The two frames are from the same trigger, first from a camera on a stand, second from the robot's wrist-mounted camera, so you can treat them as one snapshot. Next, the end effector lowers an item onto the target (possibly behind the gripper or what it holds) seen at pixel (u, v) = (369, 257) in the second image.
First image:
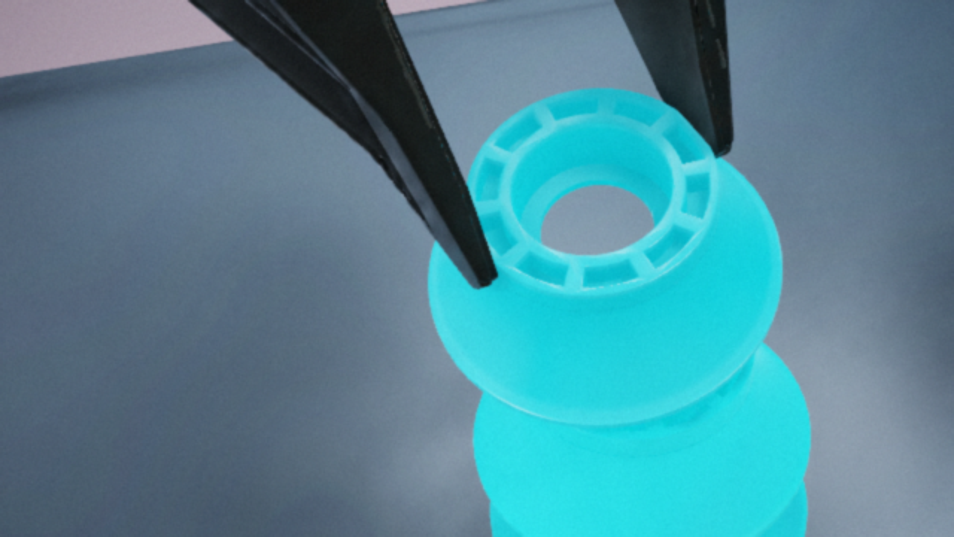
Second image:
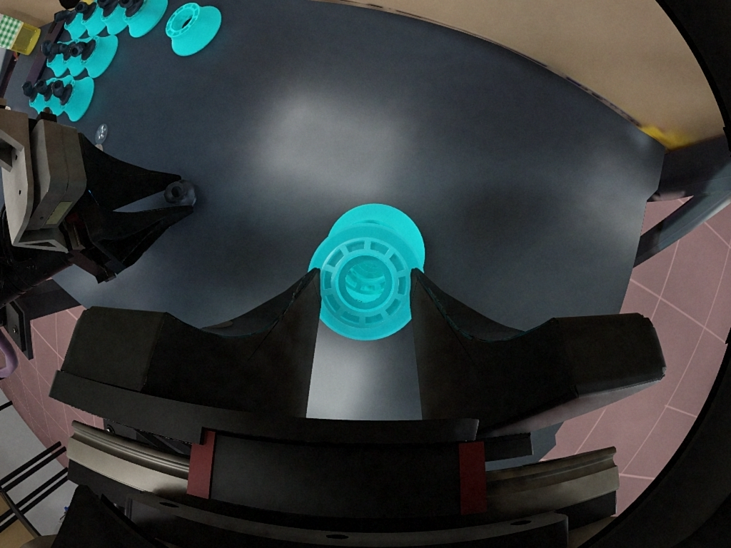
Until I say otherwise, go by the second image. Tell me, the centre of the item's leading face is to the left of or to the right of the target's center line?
left
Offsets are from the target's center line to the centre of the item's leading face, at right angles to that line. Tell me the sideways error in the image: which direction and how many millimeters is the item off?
Left, 1 mm
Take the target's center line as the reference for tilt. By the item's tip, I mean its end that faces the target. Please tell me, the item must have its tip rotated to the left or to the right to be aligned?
To the right.
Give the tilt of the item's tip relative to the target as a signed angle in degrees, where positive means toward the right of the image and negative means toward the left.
-6.6°
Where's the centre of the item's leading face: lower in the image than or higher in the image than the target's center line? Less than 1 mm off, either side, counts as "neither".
lower
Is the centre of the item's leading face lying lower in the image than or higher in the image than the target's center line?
lower
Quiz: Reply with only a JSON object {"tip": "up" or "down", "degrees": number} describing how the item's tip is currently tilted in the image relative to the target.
{"tip": "down", "degrees": 8.3}
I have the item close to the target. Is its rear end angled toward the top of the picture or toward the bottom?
Top
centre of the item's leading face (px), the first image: (602, 270)
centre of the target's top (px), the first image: (634, 343)
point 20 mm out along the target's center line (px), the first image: (629, 265)
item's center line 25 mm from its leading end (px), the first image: (591, 189)
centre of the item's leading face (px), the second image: (365, 281)
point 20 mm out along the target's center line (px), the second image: (364, 261)
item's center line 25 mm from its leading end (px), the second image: (364, 283)
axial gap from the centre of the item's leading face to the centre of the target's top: 7 mm
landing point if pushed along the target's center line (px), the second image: (367, 279)
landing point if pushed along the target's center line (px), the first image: (605, 297)
